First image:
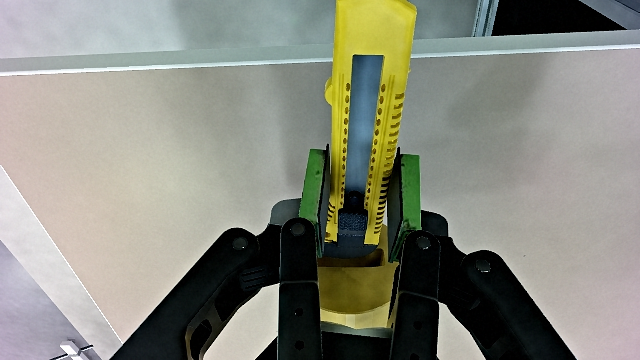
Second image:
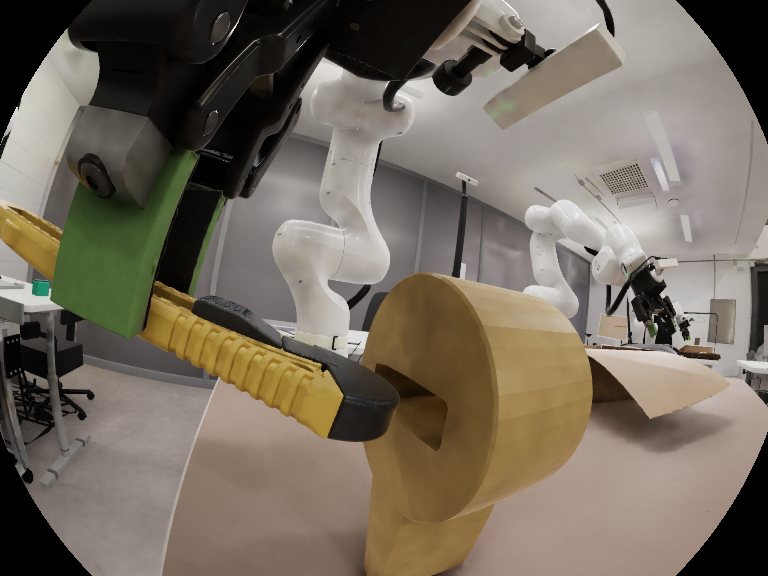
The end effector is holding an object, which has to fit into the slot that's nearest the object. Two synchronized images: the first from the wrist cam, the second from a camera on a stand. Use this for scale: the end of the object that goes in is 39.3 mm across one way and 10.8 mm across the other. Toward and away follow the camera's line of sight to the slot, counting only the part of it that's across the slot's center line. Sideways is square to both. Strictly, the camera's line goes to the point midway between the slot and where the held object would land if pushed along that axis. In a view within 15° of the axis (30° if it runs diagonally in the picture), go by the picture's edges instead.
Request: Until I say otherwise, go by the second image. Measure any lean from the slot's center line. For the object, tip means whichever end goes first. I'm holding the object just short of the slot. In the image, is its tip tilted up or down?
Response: Down
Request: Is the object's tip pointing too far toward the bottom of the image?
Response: Yes
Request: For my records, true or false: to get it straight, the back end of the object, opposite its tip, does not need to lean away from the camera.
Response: False
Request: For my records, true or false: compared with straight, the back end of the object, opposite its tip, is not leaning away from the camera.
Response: True
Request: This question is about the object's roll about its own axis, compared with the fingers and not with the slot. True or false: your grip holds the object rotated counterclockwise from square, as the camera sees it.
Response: True
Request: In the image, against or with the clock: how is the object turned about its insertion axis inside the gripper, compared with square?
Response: against the clock
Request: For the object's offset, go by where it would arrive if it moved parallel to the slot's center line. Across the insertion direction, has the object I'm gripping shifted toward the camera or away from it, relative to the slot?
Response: It has shifted toward the camera.
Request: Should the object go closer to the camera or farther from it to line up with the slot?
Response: Farther
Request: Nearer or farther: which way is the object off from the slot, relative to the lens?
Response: Nearer
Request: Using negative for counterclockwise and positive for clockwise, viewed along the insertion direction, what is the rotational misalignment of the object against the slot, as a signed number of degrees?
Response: +4°
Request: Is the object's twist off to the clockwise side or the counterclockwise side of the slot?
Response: clockwise
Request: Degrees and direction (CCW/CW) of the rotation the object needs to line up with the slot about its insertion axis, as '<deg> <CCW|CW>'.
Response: 4 CCW
